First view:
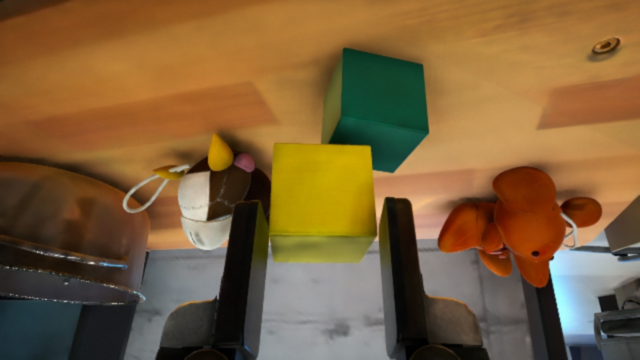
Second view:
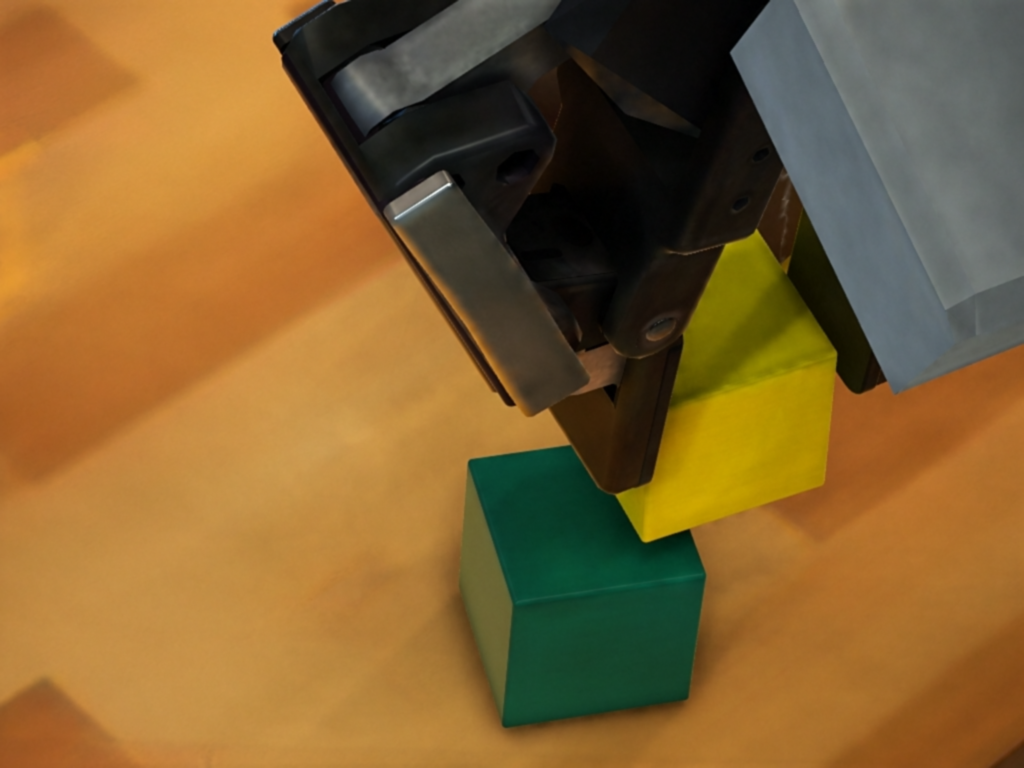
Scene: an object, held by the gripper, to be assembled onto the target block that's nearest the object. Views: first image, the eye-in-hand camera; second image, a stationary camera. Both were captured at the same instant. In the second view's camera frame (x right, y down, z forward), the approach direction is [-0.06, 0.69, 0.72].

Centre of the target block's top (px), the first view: [370, 149]
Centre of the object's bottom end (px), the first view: [319, 166]
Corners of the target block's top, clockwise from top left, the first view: [340, 116], [431, 133], [393, 174], [318, 162]
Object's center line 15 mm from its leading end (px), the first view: [319, 208]
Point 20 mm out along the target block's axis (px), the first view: [370, 202]
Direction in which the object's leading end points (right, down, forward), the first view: [-0.01, -0.89, 0.45]
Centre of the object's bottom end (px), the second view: [693, 446]
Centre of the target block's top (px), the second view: [585, 515]
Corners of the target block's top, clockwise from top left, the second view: [465, 456], [655, 429], [709, 575], [513, 604]
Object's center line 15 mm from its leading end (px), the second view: [697, 378]
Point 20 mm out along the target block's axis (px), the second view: [596, 422]
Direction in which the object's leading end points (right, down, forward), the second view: [-0.01, 0.67, 0.74]
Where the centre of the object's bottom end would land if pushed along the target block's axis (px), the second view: [688, 482]
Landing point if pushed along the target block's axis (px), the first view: [320, 146]

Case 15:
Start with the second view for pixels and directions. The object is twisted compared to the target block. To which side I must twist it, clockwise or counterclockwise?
Clockwise

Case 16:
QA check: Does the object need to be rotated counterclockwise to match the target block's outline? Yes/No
No

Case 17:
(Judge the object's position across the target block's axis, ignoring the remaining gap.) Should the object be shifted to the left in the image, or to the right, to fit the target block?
It should be shifted to the left.

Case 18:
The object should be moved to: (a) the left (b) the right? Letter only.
a

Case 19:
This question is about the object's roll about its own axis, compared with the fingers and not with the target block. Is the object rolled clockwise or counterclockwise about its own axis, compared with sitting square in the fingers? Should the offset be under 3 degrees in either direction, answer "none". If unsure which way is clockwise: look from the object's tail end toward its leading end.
Clockwise

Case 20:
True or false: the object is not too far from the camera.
False

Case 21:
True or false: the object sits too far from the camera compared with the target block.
True

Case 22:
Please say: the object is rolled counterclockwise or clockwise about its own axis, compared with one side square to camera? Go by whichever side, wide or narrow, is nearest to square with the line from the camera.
Counterclockwise

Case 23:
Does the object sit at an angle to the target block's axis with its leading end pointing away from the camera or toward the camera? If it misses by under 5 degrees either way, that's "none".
none

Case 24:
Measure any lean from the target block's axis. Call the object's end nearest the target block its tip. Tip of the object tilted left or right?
Right

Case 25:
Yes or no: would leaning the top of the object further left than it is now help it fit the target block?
no
